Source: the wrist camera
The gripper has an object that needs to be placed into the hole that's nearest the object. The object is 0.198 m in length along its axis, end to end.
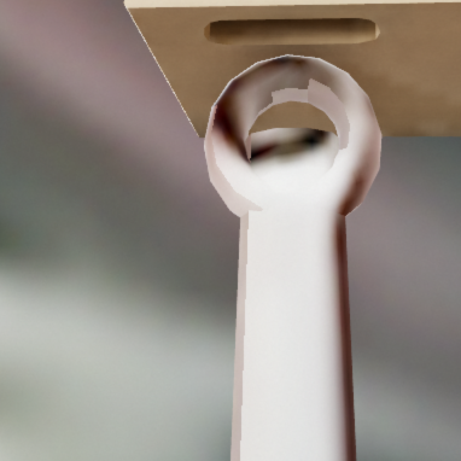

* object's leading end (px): (290, 57)
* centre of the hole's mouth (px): (291, 32)
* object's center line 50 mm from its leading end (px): (289, 389)
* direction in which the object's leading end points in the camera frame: [0.00, -0.88, 0.48]
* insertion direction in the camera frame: [0.02, -0.95, 0.32]
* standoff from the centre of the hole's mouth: 2.6 mm
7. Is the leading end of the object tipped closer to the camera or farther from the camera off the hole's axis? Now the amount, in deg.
farther, 10 degrees
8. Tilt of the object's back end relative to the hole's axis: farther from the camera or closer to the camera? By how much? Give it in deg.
closer, 10 degrees
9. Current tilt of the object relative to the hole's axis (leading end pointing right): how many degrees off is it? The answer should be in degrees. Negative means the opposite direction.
-1
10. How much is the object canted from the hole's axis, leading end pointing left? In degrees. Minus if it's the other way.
1
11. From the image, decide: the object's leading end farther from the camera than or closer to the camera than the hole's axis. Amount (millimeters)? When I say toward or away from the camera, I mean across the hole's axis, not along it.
farther, 3.5 mm
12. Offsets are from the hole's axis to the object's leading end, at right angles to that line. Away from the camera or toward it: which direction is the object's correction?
Toward the camera.
